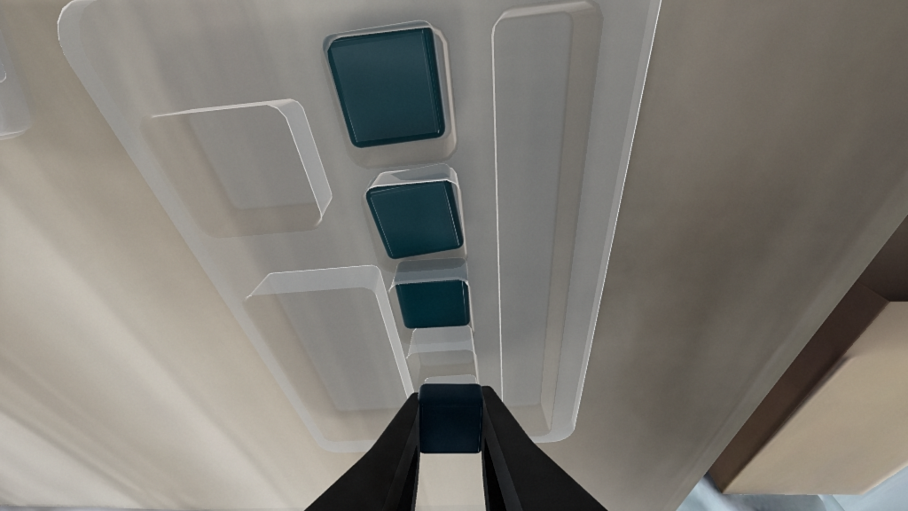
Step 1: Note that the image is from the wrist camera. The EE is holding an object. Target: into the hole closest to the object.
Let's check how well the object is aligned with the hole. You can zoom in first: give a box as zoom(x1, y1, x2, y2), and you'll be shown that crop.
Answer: zoom(360, 290, 520, 450)
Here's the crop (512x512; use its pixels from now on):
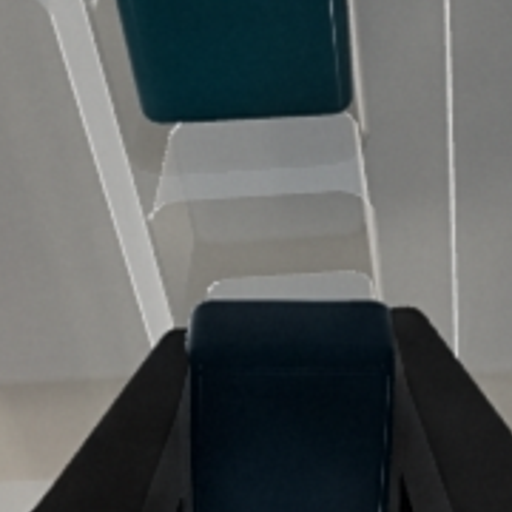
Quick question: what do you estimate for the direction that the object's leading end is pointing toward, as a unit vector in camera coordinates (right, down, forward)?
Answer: [-0.02, -0.28, 0.96]
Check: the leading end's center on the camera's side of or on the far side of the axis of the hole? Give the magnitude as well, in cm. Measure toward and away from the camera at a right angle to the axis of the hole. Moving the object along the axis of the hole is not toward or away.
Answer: Far side, 0.89 cm
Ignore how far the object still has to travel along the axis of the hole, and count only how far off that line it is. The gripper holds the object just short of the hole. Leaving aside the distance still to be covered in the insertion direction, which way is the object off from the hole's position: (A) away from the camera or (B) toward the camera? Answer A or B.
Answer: A
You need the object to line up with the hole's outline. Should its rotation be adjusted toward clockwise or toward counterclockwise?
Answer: It should be adjusted toward counterclockwise.
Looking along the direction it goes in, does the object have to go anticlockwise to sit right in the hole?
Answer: Yes
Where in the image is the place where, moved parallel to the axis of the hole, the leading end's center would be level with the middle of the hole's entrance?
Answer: (290, 324)
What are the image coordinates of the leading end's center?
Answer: (290, 373)
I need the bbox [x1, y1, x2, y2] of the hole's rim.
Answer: [142, 191, 383, 344]
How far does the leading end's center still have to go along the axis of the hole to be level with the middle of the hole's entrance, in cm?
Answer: 0.56 cm
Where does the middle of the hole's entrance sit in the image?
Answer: (269, 272)
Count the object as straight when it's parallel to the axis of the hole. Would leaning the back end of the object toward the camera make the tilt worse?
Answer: Yes
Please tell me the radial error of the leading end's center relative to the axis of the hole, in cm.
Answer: 0.92 cm
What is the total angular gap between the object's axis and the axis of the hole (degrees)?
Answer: 18°
